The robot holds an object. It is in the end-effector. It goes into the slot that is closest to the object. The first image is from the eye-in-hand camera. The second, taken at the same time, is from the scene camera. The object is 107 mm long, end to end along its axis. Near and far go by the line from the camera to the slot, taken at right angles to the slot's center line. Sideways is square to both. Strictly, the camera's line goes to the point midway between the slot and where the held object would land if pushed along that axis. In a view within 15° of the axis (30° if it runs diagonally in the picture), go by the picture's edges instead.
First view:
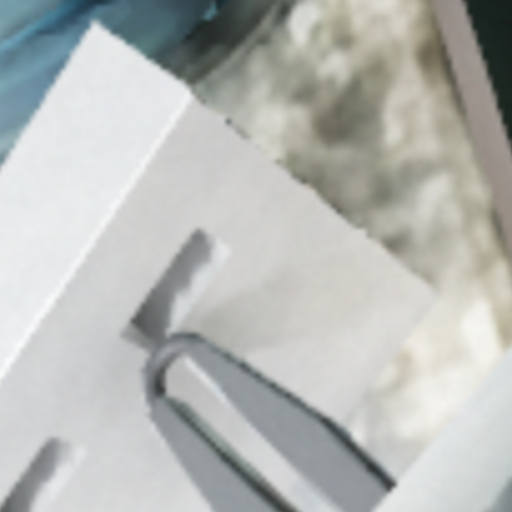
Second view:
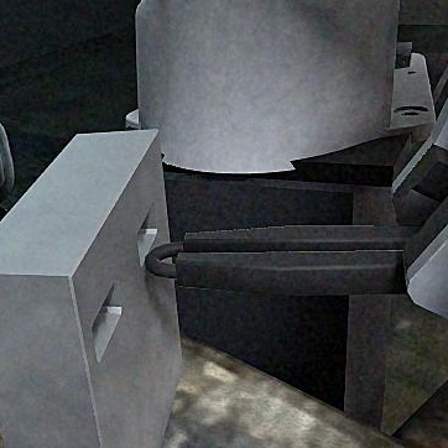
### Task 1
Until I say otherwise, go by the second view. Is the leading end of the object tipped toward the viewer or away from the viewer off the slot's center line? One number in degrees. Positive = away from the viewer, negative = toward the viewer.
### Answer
1
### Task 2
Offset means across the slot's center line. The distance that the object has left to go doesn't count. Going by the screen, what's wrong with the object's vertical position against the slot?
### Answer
It's low
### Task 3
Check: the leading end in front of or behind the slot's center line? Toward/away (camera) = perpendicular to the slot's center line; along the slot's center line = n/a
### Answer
in front
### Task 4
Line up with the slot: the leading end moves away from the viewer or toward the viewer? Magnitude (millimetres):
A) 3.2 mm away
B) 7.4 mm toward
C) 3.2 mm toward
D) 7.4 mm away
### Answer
D
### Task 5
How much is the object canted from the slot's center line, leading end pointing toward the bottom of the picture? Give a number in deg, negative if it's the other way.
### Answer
1
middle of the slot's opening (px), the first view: (175, 293)
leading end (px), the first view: (153, 350)
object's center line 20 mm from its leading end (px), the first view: (224, 420)
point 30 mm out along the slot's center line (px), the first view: (294, 398)
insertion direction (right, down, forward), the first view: [-0.58, -0.61, 0.54]
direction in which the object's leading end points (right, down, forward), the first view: [-0.57, -0.61, 0.56]
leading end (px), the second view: (144, 259)
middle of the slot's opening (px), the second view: (147, 233)
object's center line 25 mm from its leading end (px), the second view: (242, 259)
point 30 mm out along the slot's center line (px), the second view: (262, 234)
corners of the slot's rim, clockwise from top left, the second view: (153, 200), (157, 232), (140, 269), (136, 235)
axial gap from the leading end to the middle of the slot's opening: 1.1 mm
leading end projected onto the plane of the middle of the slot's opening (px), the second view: (140, 259)
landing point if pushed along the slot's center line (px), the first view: (150, 347)
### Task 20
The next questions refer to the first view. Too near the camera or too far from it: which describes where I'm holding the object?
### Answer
Too far from it.
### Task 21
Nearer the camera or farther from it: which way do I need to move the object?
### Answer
Nearer the camera.
